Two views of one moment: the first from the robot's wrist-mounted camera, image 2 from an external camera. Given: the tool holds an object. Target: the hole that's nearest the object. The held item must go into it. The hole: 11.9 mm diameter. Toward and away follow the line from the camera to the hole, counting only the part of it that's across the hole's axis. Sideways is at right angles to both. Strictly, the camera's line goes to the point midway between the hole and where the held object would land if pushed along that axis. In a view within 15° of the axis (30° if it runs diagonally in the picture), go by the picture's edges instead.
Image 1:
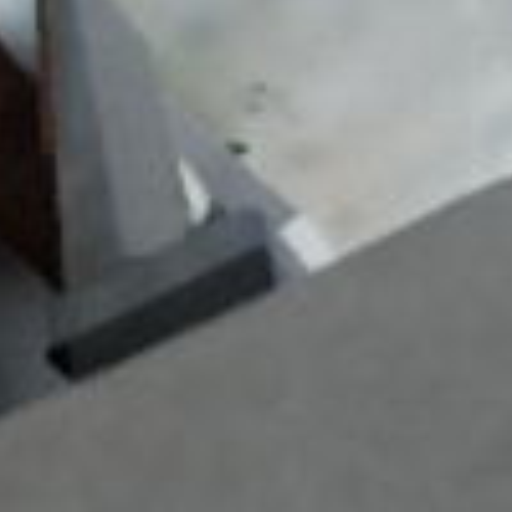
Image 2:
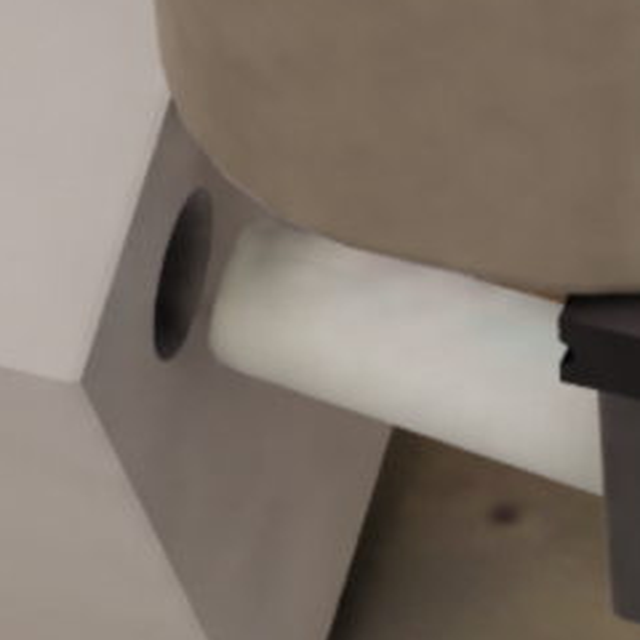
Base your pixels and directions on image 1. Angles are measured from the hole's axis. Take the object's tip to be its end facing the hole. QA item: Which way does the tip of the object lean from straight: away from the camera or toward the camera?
The tip leans 6.1° toward the camera.
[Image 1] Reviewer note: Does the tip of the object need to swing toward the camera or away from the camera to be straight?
The tip needs to swing 6.1° away from the camera.
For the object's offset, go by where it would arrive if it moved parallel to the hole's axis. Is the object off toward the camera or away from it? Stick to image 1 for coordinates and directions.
away
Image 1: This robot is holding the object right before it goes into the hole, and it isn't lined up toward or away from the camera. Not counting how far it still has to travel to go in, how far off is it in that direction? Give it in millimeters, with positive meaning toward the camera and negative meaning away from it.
-2 mm
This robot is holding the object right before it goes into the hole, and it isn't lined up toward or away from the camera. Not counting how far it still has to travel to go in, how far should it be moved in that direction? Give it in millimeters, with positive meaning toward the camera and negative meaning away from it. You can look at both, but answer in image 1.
+2 mm
